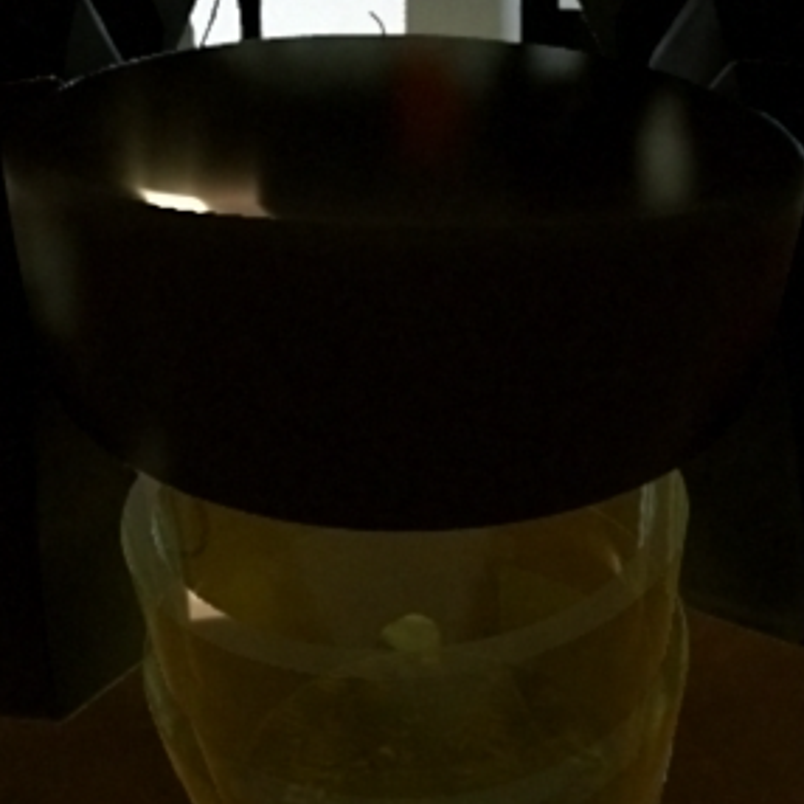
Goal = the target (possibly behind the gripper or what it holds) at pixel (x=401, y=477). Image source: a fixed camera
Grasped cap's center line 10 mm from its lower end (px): (408,119)
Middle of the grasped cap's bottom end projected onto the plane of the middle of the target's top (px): (411,476)
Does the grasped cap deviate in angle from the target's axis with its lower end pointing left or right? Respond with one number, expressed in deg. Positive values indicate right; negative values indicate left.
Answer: -3.0
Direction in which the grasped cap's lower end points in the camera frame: [-0.08, 0.87, 0.49]
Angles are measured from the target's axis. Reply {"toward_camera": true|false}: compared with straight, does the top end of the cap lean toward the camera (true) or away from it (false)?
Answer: {"toward_camera": true}
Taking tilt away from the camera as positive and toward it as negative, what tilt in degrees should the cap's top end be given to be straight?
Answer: +11.0°
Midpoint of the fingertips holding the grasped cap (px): (437,696)
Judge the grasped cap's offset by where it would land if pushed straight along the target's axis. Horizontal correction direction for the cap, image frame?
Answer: left
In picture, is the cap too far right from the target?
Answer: Yes
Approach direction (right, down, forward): [0.00, 0.94, 0.33]
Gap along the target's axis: 14.0 mm
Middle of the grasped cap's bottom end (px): (402,277)
